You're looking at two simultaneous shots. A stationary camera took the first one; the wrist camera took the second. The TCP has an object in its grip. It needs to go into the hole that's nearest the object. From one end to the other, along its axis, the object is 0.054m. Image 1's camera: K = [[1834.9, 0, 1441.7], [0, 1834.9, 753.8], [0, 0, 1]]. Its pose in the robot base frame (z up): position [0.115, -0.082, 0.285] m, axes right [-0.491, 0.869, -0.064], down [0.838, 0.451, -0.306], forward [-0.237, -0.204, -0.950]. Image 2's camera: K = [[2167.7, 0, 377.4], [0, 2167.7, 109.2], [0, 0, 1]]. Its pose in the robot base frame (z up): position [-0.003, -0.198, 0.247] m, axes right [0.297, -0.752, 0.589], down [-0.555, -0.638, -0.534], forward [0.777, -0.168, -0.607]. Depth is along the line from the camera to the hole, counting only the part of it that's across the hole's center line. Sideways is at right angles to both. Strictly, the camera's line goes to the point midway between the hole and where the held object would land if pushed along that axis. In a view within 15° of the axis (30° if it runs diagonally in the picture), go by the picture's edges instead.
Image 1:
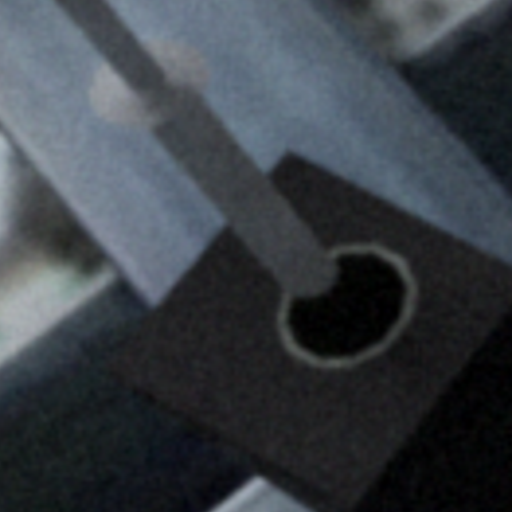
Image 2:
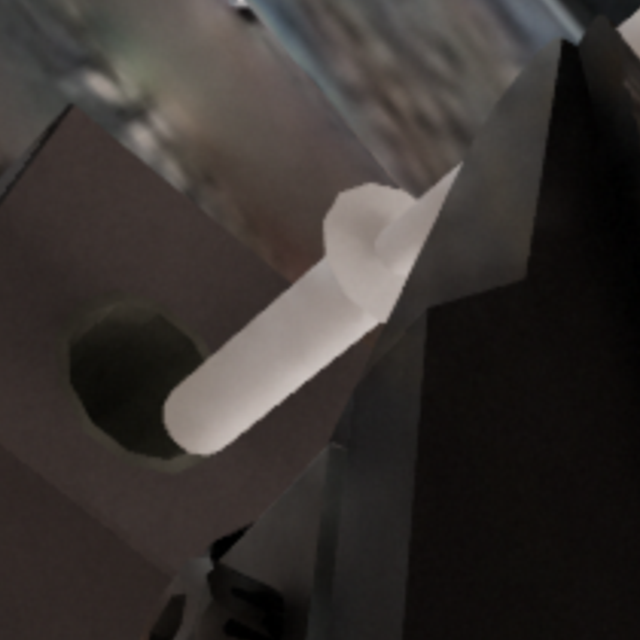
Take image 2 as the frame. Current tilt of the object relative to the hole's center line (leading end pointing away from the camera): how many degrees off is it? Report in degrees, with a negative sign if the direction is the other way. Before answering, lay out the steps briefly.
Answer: If it were straight, the object would be seen about 44° from end-on
It's seen about 36° from end-on
Its back end leans 44 - 36 = 8° nearer to the camera, so its leading end points further from the camera
Answer: 8

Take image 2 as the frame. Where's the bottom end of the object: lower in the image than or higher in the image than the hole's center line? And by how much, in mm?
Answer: lower, 4.1 mm
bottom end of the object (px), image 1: x=311, y=276
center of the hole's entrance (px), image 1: x=346, y=305
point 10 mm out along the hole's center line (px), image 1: x=273, y=242
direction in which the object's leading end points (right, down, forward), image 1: [-0.04, 0.39, 0.92]
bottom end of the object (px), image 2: x=197, y=419
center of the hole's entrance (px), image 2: x=143, y=379
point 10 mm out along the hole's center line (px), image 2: x=229, y=304
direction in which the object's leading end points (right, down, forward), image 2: [-0.51, 0.48, 0.71]
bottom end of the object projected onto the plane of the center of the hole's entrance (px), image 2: x=189, y=425
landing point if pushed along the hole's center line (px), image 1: x=317, y=281

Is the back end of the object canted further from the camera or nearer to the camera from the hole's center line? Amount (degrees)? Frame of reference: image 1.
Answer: nearer, 1°

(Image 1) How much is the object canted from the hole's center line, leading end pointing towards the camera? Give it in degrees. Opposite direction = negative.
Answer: -1
